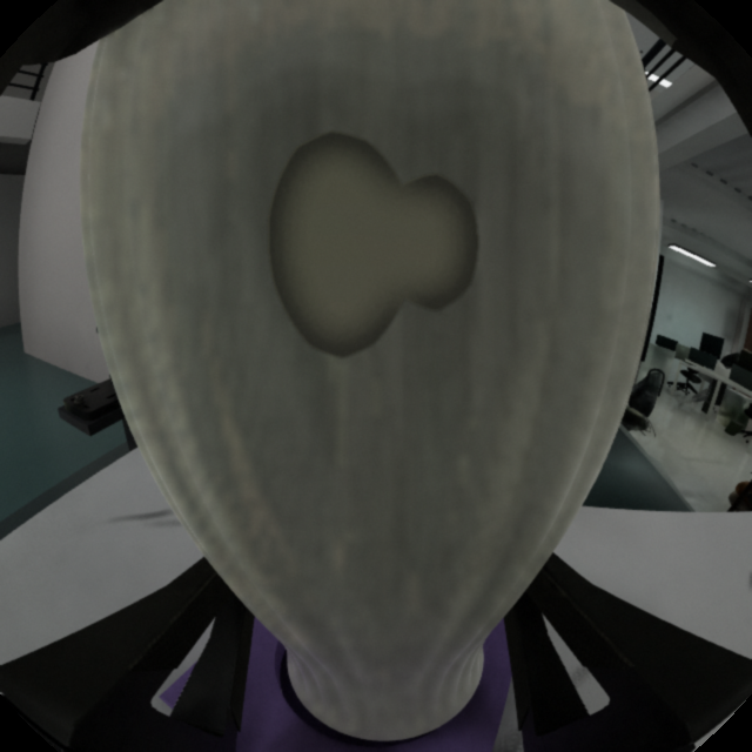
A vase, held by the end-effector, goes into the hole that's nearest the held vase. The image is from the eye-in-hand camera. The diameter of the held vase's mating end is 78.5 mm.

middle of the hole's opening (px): (374,658)
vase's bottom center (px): (385,654)
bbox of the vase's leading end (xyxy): [288, 583, 481, 741]
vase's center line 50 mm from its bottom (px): (383,589)
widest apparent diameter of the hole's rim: 196 px
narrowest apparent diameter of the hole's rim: 160 px
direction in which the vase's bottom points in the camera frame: [0.03, 0.95, 0.32]
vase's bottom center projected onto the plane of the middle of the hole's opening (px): (383,658)
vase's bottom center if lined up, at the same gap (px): (375,654)

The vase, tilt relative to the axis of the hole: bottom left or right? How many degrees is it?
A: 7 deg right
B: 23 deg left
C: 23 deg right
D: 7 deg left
A

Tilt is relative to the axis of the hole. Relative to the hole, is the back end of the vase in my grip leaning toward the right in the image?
No

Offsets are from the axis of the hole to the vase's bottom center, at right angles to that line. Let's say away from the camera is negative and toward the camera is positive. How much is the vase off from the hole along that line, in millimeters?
-1.3 mm

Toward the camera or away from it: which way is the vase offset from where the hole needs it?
Away

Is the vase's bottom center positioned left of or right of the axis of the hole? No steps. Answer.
right

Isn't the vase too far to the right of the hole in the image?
Yes
